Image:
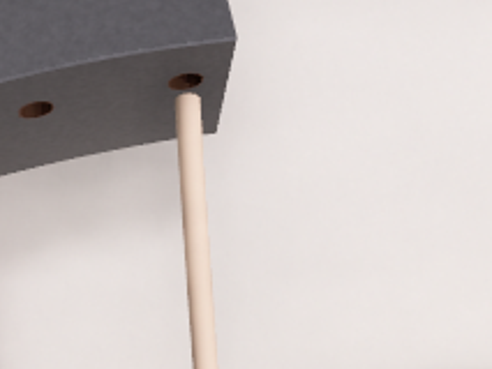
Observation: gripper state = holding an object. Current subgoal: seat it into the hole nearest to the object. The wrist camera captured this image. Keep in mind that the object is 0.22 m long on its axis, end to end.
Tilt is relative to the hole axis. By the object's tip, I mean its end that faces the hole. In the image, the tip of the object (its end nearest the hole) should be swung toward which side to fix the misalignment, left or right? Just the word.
left
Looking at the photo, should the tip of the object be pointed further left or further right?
It should be pointed further left.
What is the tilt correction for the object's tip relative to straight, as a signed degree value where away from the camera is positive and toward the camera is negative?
+5°
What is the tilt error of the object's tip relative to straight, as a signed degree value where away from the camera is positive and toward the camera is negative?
-5°
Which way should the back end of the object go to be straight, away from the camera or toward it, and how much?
Toward the camera, 5 degrees.
